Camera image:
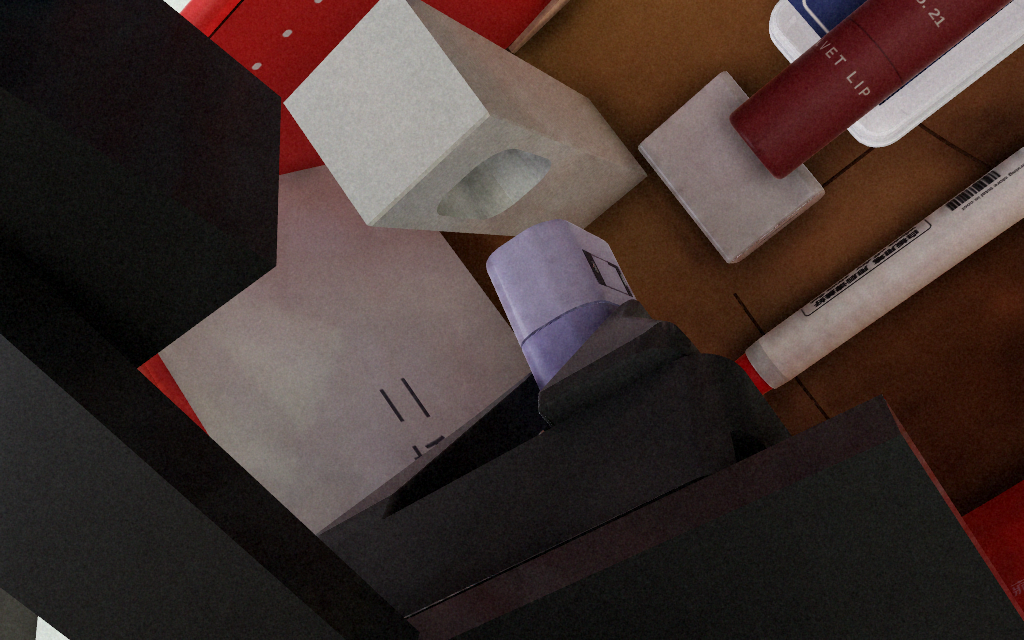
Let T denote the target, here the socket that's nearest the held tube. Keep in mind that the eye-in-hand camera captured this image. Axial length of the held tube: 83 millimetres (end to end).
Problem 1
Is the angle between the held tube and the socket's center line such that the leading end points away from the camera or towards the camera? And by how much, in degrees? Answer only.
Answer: Away, 10°
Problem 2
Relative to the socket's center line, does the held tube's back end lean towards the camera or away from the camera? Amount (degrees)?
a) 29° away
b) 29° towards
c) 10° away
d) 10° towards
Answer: d
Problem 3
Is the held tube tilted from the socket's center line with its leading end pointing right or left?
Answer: Right
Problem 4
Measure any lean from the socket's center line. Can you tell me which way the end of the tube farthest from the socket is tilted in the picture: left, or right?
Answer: Left
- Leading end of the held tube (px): (548, 253)
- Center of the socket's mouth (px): (497, 186)
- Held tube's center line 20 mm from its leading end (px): (585, 331)
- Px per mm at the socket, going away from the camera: 1.4
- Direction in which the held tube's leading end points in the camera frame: [-0.38, -0.86, 0.33]
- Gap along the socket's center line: 19.7 mm
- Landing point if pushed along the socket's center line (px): (498, 185)
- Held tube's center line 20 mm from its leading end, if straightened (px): (600, 325)
